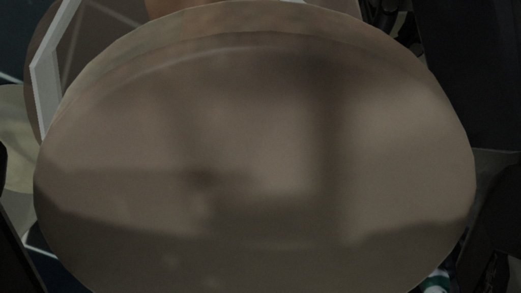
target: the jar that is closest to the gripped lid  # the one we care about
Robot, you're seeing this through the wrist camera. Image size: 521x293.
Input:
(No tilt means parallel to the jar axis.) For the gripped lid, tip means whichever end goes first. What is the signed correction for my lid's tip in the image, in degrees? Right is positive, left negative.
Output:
8°
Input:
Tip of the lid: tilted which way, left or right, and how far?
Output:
8° to the left
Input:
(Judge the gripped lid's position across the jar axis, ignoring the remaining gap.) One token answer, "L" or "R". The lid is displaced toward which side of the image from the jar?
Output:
R
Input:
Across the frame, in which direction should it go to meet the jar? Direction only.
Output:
left
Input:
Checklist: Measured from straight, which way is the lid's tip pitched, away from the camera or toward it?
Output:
The tip is pitched 4° toward the camera.
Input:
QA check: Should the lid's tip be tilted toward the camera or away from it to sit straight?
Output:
The tip should be tilted 4° away from the camera.
